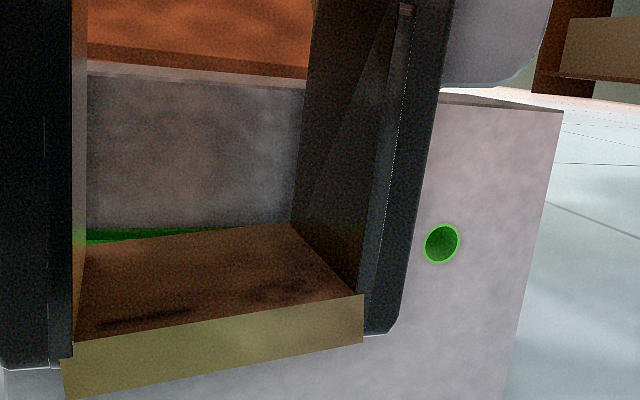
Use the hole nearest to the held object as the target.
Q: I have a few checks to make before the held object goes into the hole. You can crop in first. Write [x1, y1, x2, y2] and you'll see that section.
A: [0, 40, 360, 400]
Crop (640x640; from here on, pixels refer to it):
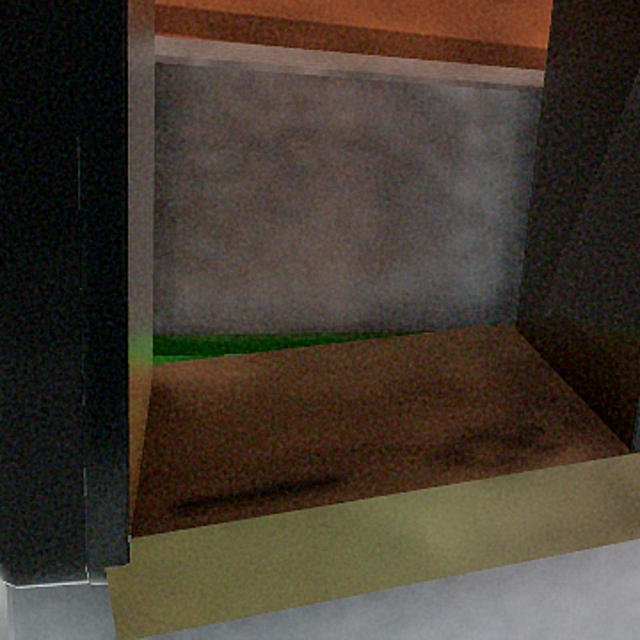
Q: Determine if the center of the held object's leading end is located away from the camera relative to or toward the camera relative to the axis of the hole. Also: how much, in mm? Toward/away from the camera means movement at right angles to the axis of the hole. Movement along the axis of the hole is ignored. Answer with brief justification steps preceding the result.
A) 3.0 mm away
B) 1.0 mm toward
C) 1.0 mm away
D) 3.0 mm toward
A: Leading end at [345, 376], hole at [325, 377]
Gap along the axis ≈ 3.8 mm
Pushed straight in, it lands at [338, 359]
Its miss has a component of 12.3 px toward the camera
Scale that way ≈ 11.79 px/mm
Offset = 12.3 / 11.79 = 1.0 mm
Final answer: B
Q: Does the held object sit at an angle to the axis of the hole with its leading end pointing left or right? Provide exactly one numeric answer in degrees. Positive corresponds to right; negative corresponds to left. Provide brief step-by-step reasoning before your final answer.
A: Leading end at [345, 376]
20 mm back along its center line: [389, 503]
If it were straight, that would be at [397, 505]
The difference has a component of 7.0 px left
At about 18.32 px/mm, that's 7.0 / 18.32 = 0.4 mm
Its rear end leans asin(0.4 / 20) = 1° that way, so its leading end points right
Final answer: 1
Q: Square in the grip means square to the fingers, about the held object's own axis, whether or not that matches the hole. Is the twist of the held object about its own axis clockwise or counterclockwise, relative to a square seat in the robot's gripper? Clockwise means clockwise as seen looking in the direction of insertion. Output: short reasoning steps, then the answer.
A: Across its leading end, its midline runs from [143, 402] to [524, 353]
Square in the fingers, that would run from [141, 381] to [523, 373]
So it's rolled about 7° counterclockwise
Final answer: Counterclockwise
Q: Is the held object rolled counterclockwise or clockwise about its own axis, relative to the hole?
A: Counterclockwise
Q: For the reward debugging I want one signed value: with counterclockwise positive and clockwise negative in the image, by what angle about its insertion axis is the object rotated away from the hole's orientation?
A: 7°
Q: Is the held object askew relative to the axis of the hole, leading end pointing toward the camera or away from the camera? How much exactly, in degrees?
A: Away, 1°
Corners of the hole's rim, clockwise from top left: [123, 342], [504, 336], [498, 406], [124, 423]
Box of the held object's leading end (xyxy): [138, 321, 525, 438]
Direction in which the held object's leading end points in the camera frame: [-0.33, -0.27, 0.90]
